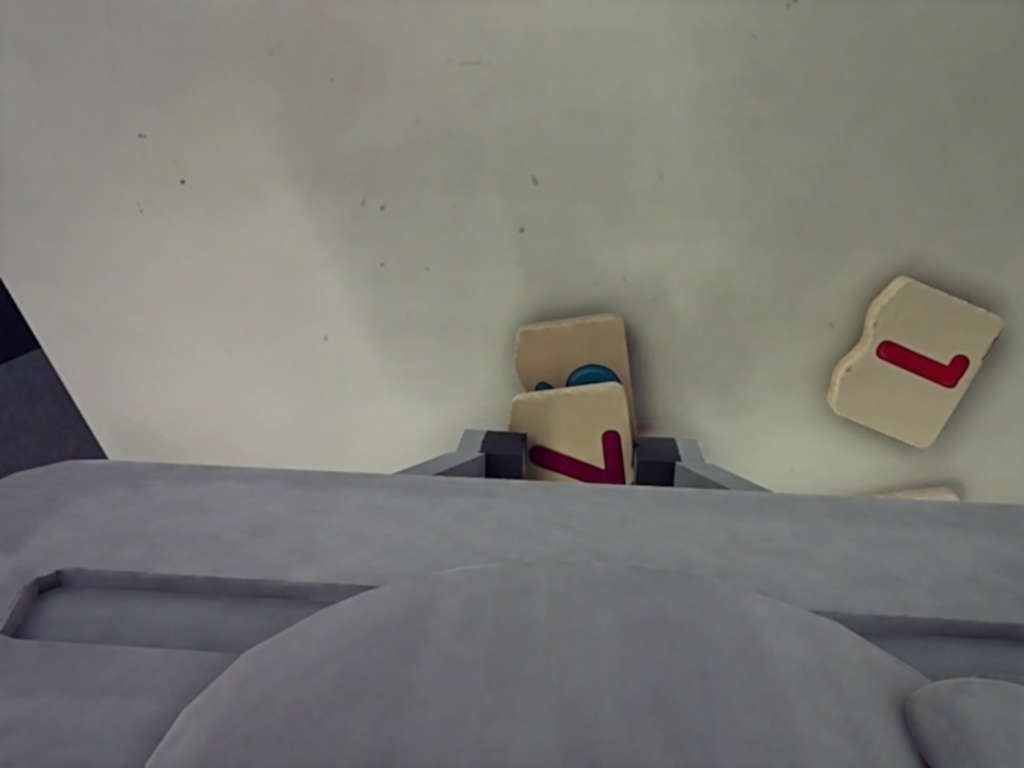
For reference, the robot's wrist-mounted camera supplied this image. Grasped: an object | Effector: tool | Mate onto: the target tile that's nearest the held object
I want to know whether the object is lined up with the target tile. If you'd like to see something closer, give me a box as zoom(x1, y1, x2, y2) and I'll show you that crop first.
zoom(340, 240, 720, 620)
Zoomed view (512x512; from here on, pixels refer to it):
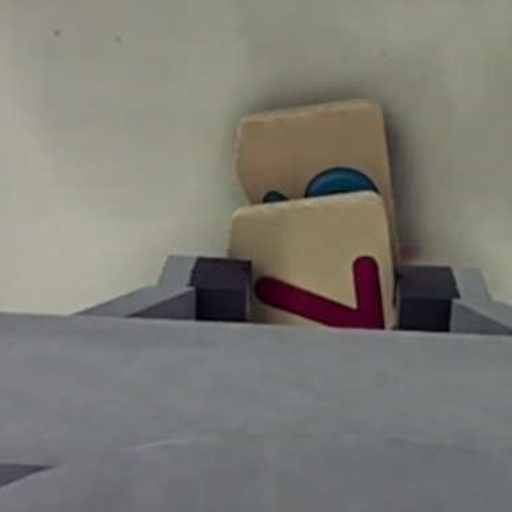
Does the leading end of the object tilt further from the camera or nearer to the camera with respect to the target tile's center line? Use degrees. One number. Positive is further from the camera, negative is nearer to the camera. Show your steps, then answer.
If it were straight, the object would be seen about 23° from end-on
It's seen about 17° from end-on
Its rear end leans 23 - 17 = 6° nearer to the camera, so its leading end points further from the camera
=> 6
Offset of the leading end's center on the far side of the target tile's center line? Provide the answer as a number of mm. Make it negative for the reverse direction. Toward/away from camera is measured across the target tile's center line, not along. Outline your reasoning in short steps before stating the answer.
Leading end at (314, 297), target tile at (316, 206)
Gap along the axis ≈ 14.9 mm
Pushed straight on, it lands at (315, 266)
Its miss has a component of 59.6 px further from the camera
Scale that way ≈ 5.04 px/mm
Offset = 59.6 / 5.04 = 11.8 mm
=> 11.8
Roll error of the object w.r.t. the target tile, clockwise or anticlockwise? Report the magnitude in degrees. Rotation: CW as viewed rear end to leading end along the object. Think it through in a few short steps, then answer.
Across its leading end, its midline runs from (234, 307) to (394, 288)
Matched to the target tile, that would run from (234, 307) to (394, 287)
So it's rolled about 0°
=> 0 degrees
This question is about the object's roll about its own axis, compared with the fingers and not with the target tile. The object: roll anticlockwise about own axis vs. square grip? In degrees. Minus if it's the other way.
10
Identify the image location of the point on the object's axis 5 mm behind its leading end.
(313, 306)
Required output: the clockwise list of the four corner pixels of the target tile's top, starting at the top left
(225, 123), (381, 102), (404, 287), (256, 303)
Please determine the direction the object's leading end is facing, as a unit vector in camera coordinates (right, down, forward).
[0.08, -0.20, 0.98]
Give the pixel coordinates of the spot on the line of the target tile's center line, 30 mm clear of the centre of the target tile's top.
(312, 266)
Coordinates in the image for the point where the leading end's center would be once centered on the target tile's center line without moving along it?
(314, 234)
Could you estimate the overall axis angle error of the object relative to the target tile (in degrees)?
6 degrees
